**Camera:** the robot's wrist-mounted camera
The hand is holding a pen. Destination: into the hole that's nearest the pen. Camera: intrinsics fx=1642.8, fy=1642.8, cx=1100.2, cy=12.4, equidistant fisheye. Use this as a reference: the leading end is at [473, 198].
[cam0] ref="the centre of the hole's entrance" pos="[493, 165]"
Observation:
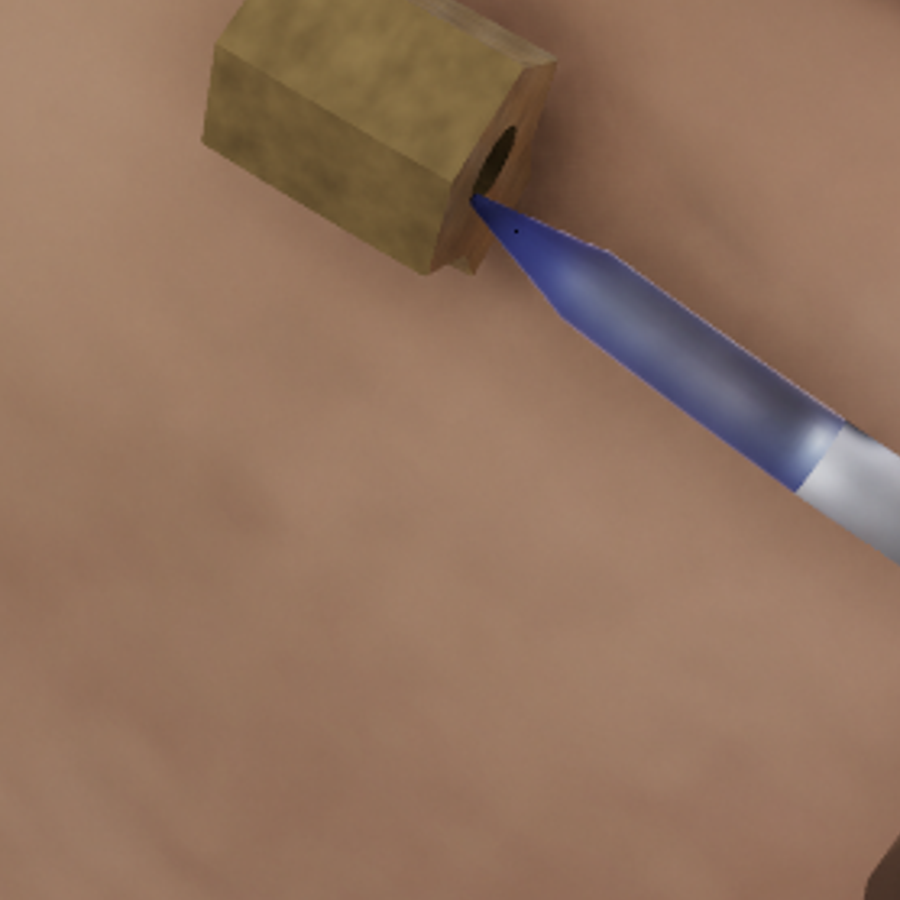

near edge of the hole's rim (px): [485, 160]
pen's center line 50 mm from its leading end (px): [838, 469]
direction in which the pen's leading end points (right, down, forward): [-0.81, -0.59, -0.04]
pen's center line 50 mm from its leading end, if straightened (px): [873, 411]
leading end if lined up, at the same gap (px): [496, 167]
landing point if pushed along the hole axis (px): [470, 196]
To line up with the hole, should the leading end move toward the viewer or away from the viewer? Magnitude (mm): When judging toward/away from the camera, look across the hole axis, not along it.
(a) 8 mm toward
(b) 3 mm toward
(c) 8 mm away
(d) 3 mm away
d
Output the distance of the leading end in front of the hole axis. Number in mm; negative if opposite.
3
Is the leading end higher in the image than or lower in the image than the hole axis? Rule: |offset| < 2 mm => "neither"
lower
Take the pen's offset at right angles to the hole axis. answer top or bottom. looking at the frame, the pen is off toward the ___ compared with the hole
bottom
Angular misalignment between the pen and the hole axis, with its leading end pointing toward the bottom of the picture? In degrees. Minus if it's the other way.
-9
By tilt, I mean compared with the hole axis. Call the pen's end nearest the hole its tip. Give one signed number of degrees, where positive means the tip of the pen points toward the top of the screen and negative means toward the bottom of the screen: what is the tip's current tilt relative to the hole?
9
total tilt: 9°
